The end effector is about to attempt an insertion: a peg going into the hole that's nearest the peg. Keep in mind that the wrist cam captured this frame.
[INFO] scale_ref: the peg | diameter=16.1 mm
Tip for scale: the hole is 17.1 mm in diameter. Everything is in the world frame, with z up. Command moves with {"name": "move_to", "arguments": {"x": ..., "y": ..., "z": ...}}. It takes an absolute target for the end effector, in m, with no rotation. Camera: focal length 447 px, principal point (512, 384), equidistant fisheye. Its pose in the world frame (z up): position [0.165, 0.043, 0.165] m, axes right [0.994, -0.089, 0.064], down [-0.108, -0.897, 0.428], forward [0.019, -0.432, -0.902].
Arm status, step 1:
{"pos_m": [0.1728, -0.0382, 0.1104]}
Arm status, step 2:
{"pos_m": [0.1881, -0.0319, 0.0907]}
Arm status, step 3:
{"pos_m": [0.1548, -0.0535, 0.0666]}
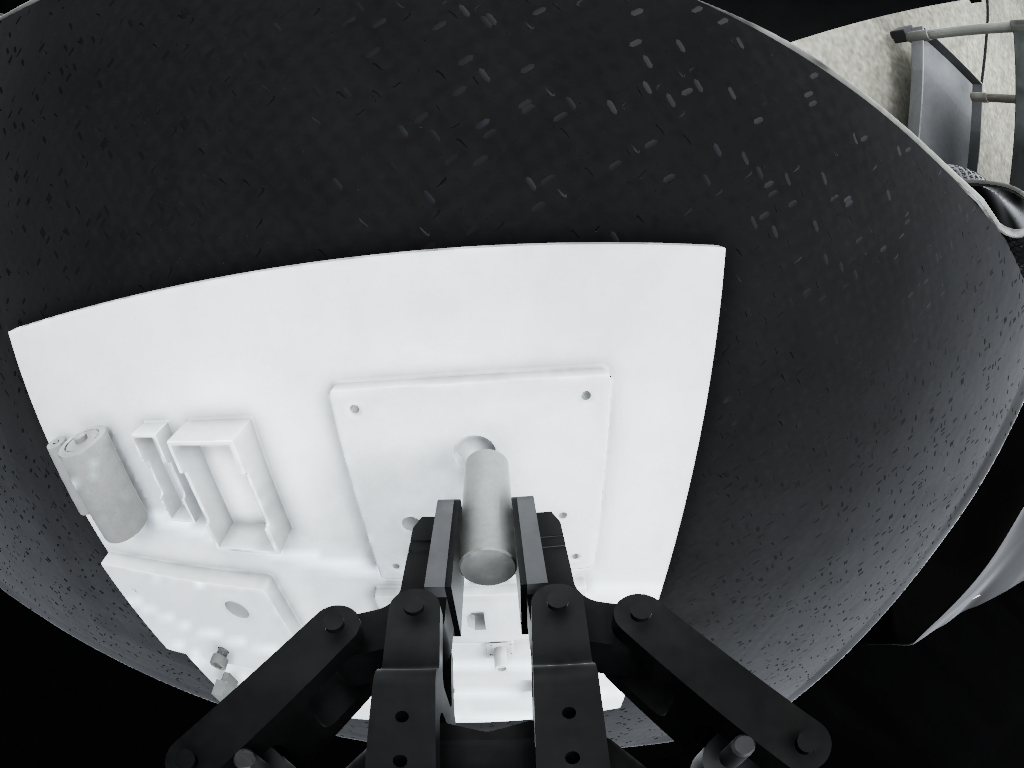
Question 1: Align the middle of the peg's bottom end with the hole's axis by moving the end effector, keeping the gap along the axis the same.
{"name": "move_to", "arguments": {"x": 0.1494, "y": -0.0597, "z": 0.0666}}
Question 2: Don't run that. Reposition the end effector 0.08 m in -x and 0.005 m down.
{"name": "move_to", "arguments": {"x": 0.0748, "y": -0.0535, "z": 0.0616}}
